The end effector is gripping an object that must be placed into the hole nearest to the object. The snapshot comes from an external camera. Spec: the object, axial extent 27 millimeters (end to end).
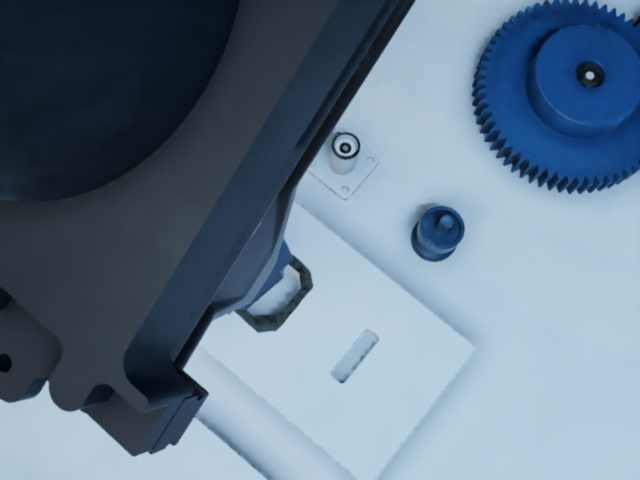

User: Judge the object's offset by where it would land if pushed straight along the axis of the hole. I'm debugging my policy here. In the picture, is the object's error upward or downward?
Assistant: Downward
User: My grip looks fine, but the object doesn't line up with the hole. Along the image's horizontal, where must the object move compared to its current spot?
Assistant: To the right of it.
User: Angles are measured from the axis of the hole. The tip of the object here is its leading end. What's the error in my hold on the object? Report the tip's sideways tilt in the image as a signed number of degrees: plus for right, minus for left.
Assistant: 11°
